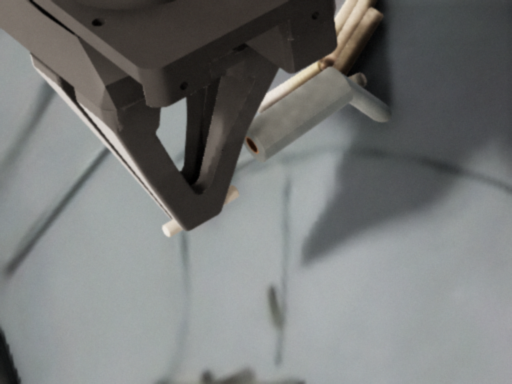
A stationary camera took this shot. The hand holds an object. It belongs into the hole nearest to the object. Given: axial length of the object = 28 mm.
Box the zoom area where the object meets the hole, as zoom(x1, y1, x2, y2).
zoom(160, 100, 310, 250)
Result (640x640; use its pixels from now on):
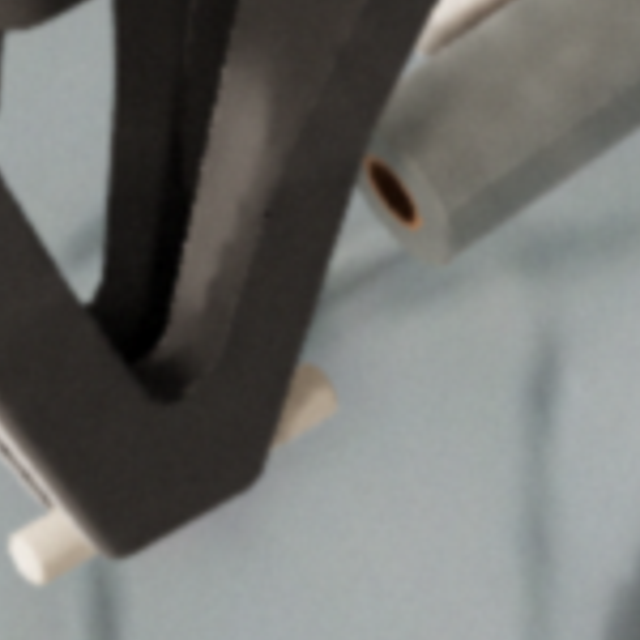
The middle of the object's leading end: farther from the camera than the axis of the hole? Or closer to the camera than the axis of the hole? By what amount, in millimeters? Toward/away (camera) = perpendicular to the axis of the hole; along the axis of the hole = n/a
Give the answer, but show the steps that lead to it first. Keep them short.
Leading end at [323, 386], hole at [392, 192]
Gap along the axis ≈ 12.6 mm
Pushed straight in, it lands at [451, 296]
Its miss has a component of 10.9 px farther from the camera
Scale that way ≈ 4.1 px/mm
Offset = 10.9 / 4.1 = 2.7 mm
Answer: 2.7 mm farther
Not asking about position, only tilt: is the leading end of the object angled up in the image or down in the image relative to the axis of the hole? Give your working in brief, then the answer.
Leading end at [323, 386]
20 mm back along its center line: [111, 511]
If it were straight, that would be at [116, 530]
The difference has a component of 19.3 px up in the image
At about 13.23 px/mm, that's 19.3 / 13.23 = 1.5 mm
Its tail end leans asin(1.5 / 20) = 4° that way, so its leading end points down in the image
Answer: down
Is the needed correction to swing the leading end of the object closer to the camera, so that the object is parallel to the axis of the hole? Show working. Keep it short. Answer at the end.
Leading end at [323, 386]
20 mm back along its center line: [111, 511]
If it were straight, that would be at [116, 530]
The difference has a component of 5.2 px closer to the camera
At about 3.52 px/mm, that's 5.2 / 3.52 = 1.5 mm
Its tail end leans asin(1.5 / 20) = 4° that way, so its leading end points farther from the camera
Answer: yes
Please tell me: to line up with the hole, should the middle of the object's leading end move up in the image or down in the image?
up
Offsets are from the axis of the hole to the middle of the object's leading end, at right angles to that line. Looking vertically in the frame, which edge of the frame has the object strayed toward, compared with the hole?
The bottom edge
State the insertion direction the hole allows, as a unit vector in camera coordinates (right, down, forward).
[0.78, -0.55, 0.30]
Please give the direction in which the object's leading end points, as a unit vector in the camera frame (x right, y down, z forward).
[0.80, -0.47, 0.37]
